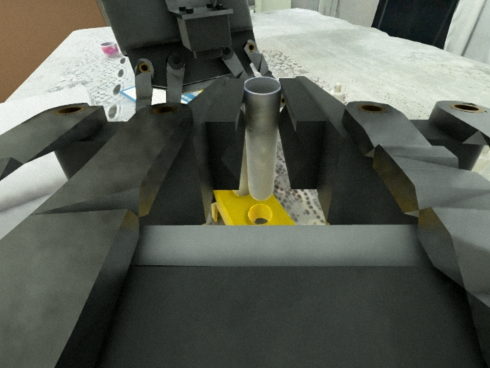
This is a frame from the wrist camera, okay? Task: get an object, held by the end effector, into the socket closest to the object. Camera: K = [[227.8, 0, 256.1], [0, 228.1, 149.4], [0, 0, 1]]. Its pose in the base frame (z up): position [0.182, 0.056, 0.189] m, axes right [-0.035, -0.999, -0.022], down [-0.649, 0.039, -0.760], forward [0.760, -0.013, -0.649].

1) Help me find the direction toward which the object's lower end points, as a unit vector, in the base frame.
[0.03, 0.02, -1.00]

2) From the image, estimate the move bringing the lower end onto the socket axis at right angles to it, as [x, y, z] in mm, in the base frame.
[-2.0, 0.8, 0.0]

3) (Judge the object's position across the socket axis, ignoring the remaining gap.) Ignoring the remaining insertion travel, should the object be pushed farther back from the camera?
No.

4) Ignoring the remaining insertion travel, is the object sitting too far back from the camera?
Yes.

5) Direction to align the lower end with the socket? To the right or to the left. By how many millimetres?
0.7 mm left

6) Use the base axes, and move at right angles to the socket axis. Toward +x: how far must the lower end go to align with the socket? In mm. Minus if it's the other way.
-2.0

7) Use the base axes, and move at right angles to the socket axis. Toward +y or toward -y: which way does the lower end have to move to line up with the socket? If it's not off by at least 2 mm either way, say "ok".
ok

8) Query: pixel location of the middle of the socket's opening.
(260,213)

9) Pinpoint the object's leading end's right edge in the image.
(271,193)

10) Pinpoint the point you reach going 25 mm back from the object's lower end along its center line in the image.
(261,167)

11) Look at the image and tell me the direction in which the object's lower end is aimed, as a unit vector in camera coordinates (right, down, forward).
[0.00, 0.74, 0.67]

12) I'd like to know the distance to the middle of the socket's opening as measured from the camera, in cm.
16.6 cm

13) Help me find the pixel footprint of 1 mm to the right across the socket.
1.4

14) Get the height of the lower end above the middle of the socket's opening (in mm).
19.7

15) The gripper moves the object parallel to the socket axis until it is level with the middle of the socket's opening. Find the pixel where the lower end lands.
(261,211)
